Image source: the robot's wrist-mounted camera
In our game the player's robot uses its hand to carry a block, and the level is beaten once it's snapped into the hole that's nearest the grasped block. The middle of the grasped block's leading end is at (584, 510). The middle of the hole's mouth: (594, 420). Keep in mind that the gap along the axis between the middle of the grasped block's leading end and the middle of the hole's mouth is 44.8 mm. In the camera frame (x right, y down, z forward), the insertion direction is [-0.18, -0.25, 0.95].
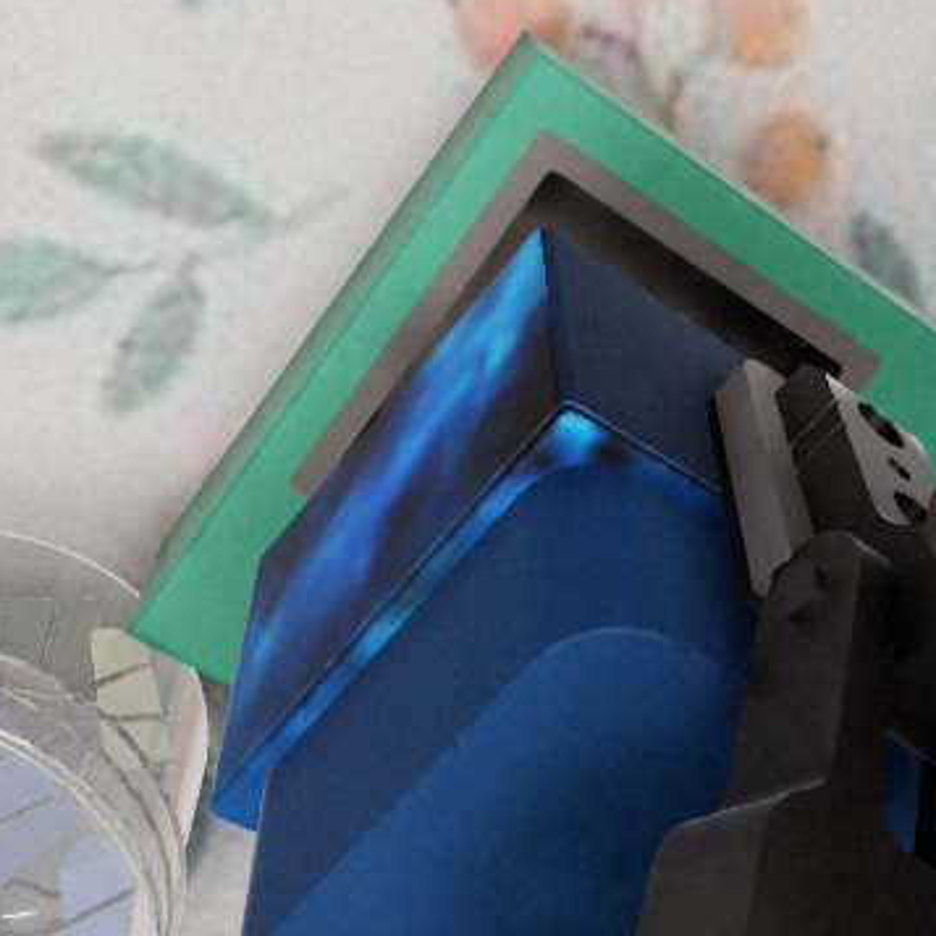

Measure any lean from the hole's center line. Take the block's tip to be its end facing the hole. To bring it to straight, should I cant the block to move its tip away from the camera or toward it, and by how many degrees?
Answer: Tip away from the camera, 11°
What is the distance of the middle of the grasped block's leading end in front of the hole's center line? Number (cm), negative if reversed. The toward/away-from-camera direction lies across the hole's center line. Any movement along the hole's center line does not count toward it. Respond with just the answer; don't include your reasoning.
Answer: 0.82
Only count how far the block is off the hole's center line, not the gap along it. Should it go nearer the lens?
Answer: No
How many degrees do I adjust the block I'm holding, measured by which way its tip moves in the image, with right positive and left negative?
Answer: -4°
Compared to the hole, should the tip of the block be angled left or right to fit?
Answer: Left.
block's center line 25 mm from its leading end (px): (603, 647)
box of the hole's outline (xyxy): [329, 167, 846, 646]
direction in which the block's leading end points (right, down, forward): [-0.14, -0.45, 0.88]
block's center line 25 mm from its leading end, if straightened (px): (609, 610)
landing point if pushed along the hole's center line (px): (553, 386)
